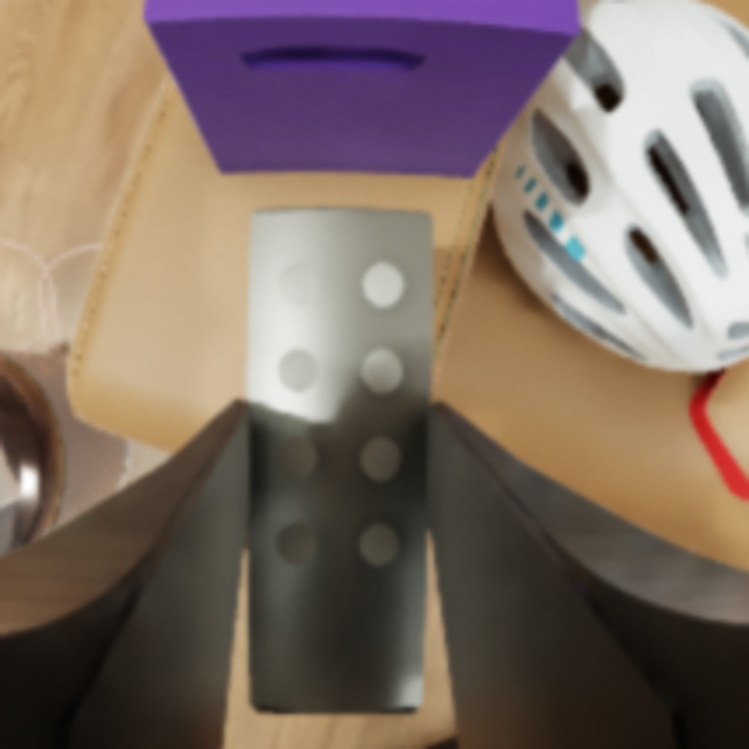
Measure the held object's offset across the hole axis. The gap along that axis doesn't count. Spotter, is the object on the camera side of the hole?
No

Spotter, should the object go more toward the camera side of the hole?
Yes

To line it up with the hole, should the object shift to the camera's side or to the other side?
the camera's side

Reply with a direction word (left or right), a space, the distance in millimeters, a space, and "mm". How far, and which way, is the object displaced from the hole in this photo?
right 2.0 mm
